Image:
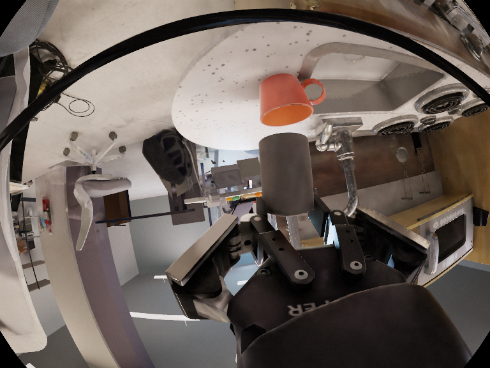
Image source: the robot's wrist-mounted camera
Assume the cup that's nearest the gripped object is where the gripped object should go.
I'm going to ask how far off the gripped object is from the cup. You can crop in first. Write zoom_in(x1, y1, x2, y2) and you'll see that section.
zoom_in(130, 30, 380, 280)
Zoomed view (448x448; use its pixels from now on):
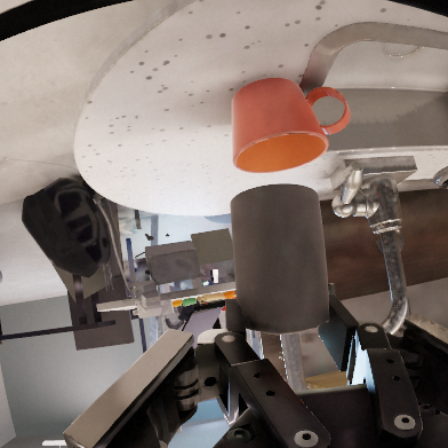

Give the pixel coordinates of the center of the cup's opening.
(281, 155)

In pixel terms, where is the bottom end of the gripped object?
(274, 200)

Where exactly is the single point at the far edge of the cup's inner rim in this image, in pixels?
(284, 170)

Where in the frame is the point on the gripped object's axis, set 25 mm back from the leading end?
(279, 250)

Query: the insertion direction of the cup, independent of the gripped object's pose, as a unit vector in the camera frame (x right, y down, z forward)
[-0.16, -0.98, 0.08]

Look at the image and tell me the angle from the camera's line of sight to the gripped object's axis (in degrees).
71

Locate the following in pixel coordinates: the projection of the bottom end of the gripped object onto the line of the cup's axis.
(294, 210)

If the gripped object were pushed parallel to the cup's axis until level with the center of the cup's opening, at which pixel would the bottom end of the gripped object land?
(260, 137)

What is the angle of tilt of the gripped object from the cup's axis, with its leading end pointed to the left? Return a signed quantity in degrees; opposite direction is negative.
-5

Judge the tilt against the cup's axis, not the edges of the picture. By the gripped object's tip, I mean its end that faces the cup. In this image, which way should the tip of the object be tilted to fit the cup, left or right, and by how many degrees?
Left, 5 degrees

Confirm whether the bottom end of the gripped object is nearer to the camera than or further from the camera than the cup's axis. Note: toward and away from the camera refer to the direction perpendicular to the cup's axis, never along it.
Nearer

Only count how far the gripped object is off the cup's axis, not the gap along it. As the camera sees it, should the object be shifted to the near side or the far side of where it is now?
the far side

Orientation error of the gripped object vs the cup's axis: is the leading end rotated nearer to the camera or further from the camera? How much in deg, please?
5° further

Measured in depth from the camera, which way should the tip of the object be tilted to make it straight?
Toward the camera
